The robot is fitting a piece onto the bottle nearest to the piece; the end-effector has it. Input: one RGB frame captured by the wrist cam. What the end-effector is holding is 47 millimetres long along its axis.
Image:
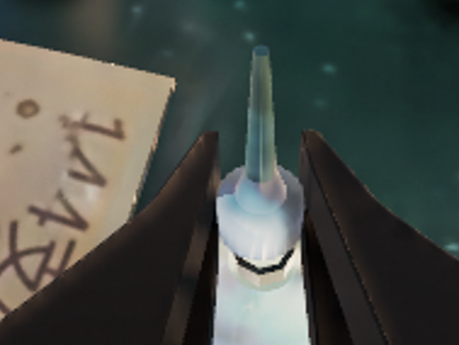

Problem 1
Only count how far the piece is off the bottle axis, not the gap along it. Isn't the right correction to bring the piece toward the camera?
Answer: Yes
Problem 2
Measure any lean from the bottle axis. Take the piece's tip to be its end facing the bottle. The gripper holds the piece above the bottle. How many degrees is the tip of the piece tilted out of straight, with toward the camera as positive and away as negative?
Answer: +8°
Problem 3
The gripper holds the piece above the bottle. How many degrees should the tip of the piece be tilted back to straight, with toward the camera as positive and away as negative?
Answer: -8°
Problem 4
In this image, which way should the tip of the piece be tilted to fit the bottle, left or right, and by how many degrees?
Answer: Right, 2 degrees
